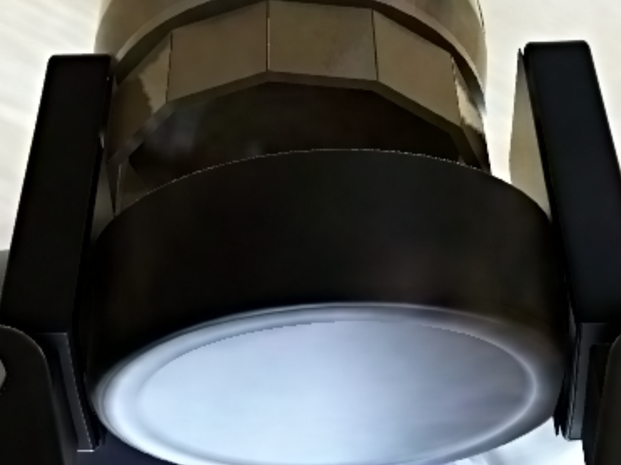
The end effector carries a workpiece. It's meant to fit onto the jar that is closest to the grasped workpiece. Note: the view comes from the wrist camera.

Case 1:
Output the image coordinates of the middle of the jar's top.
(293, 215)
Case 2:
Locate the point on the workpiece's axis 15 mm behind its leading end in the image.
(332, 404)
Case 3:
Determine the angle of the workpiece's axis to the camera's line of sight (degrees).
63°
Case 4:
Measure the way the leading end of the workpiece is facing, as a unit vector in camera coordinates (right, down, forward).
[-0.03, -0.73, 0.68]
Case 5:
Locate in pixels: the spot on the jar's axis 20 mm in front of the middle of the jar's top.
(295, 379)
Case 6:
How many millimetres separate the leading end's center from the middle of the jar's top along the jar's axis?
5.9 mm
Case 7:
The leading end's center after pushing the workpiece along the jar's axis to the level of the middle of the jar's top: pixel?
(322, 215)
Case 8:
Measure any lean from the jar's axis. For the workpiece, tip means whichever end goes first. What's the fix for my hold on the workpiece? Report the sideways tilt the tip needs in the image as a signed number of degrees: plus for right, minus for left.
2°
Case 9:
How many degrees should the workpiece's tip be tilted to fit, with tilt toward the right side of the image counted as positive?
2°
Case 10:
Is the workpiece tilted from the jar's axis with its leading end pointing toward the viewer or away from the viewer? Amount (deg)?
toward, 12°
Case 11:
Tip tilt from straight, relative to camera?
12° toward the camera.
